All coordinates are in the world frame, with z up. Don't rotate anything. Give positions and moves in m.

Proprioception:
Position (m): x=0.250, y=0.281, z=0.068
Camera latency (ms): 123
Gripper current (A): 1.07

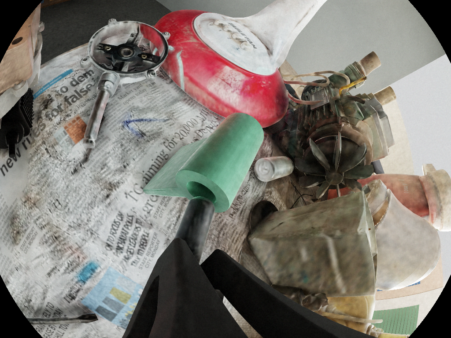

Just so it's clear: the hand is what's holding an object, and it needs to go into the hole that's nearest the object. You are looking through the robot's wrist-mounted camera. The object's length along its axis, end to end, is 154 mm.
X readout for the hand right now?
0.250 m

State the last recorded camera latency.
123 ms
